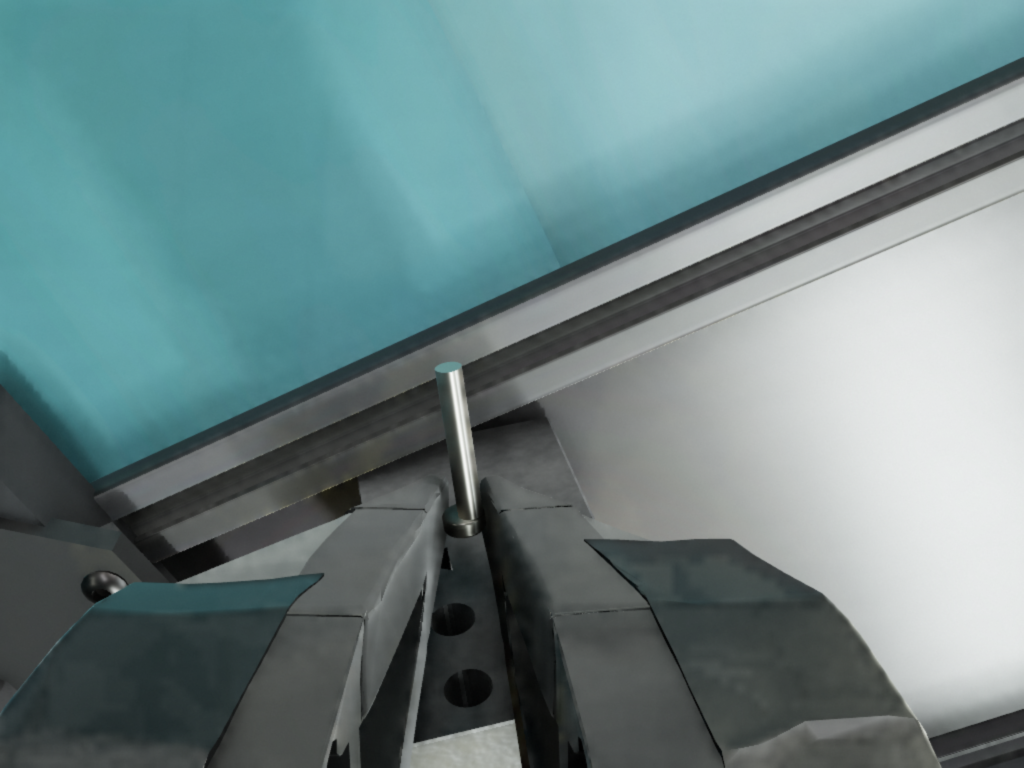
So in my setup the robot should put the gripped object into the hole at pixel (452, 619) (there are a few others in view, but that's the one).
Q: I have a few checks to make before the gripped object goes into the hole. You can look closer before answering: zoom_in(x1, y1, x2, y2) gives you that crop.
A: zoom_in(300, 320, 710, 730)
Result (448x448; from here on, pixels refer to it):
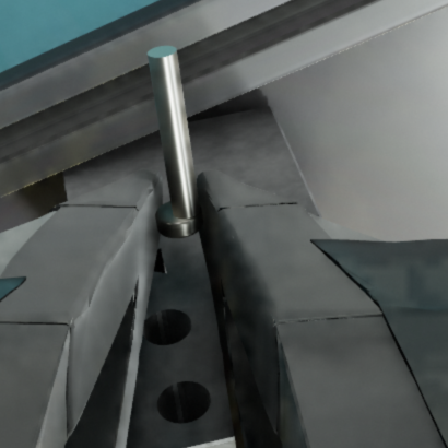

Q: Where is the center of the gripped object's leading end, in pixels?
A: (180,227)

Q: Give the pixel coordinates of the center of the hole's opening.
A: (166,327)

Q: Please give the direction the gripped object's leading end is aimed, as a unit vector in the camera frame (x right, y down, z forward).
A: [0.11, 0.91, 0.40]

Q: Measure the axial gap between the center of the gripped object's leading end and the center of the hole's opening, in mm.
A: 14 mm

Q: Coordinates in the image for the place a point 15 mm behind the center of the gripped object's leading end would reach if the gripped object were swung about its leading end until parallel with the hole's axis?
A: (167,143)

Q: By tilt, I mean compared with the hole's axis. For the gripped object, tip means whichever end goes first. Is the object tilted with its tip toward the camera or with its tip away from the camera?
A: It's tilted 7° with its tip toward the camera.

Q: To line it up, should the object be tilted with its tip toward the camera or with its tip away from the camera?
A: Tilt it 7° with its tip away from the camera.

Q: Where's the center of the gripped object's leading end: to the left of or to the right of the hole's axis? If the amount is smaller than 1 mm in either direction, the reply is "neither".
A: right

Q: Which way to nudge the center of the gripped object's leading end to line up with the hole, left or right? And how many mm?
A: left, 4 mm

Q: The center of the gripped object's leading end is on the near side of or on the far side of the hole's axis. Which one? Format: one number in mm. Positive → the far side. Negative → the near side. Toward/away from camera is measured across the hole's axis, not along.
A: 5
